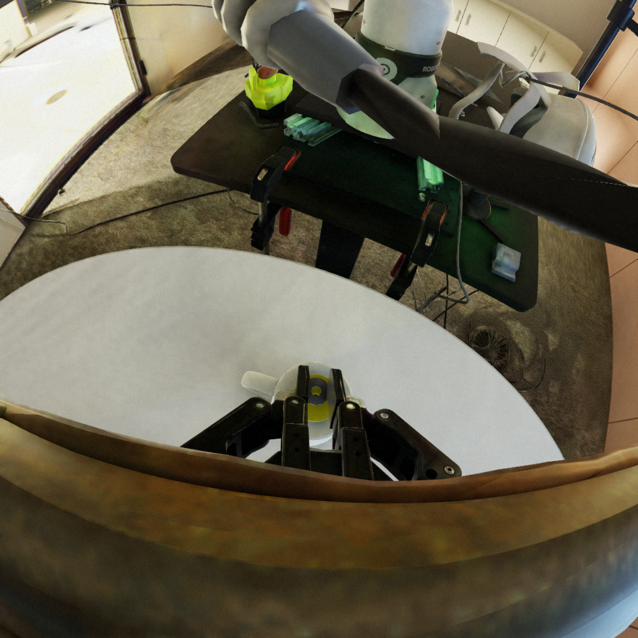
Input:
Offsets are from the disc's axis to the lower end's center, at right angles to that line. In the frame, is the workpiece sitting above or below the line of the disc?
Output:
Above

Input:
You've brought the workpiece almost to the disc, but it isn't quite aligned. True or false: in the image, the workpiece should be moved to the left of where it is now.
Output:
False

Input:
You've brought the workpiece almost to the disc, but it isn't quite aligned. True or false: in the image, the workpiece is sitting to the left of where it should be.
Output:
True
